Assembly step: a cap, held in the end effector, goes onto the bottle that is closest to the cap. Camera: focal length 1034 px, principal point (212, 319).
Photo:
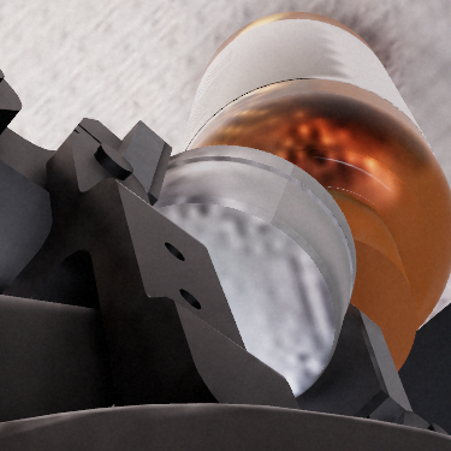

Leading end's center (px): (233, 258)
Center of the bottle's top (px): (320, 325)
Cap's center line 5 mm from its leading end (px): (227, 273)
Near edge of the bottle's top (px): (310, 235)
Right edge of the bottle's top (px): (417, 314)
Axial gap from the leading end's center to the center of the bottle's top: 5.1 mm
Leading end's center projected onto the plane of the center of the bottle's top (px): (232, 247)

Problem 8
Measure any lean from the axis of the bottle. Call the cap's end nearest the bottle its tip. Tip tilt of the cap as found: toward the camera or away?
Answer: As found, the tip is tilted 7° toward the camera.

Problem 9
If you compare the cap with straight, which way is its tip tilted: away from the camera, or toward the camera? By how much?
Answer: Toward the camera, 7 degrees

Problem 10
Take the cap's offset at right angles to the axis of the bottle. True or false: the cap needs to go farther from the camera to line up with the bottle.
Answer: True

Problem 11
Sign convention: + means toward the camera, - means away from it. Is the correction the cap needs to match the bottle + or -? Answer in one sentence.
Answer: The correction is -.

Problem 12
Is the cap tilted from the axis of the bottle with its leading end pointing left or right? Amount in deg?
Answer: Right, 12°
